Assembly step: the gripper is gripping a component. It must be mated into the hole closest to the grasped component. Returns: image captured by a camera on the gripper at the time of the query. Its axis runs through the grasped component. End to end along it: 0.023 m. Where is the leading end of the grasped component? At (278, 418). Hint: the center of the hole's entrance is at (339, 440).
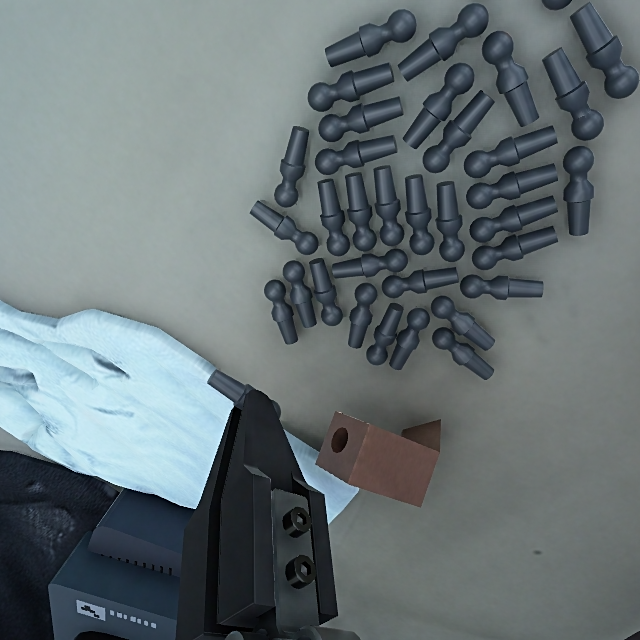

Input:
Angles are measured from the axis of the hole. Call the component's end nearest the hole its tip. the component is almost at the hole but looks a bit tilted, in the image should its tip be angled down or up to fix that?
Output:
its tip should be angled up.
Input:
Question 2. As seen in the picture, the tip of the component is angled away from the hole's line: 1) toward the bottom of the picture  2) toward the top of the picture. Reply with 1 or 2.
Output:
1
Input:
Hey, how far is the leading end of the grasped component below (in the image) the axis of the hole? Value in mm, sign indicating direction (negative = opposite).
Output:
0.2
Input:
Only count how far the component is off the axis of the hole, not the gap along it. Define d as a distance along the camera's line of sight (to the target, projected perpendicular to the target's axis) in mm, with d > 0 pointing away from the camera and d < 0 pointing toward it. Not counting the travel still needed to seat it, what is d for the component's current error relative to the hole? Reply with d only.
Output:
-2.4
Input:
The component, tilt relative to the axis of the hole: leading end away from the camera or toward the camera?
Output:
Toward
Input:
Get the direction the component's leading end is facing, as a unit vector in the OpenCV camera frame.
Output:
[0.78, 0.56, 0.29]
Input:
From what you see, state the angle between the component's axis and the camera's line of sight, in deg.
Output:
71
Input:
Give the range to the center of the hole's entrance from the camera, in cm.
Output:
16.9 cm
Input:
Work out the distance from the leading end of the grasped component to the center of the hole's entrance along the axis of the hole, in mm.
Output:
24.5
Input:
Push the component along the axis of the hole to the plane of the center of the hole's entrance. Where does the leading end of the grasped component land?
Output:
(343, 442)
